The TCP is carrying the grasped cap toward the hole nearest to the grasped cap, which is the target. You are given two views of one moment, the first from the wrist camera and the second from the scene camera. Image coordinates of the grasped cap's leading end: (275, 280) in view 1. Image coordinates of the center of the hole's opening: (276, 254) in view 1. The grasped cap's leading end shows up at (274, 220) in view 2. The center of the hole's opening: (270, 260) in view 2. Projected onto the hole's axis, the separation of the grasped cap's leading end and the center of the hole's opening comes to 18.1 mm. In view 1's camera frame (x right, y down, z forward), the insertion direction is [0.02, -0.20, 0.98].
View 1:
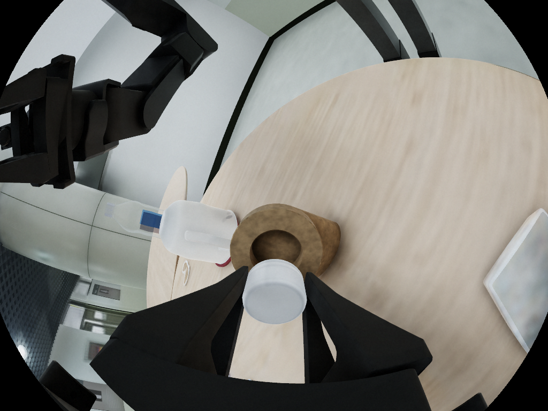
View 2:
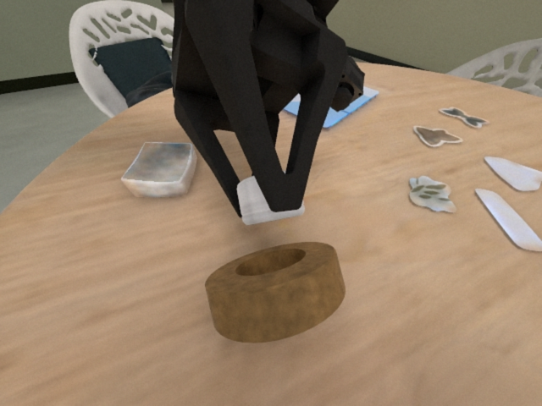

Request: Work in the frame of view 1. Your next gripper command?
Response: Swing the grasped cap's tail end 4° towards the camera, pivoting on its leading end. Shift the grasped cap 8.0 mm towards the camera. Then push it straight in.
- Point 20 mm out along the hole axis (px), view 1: (275, 270)
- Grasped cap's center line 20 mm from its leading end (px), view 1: (274, 303)
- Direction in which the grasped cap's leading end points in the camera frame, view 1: [0.02, -0.27, 0.96]
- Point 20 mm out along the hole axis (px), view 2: (260, 220)
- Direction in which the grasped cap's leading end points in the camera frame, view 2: [0.18, 0.98, -0.09]
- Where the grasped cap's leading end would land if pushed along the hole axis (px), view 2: (283, 254)
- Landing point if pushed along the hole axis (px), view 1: (275, 265)

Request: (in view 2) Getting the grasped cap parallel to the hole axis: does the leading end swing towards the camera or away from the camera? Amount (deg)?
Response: Away, 3°

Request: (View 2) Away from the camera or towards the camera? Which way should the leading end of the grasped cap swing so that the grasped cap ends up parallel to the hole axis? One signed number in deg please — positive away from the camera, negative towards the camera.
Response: 3
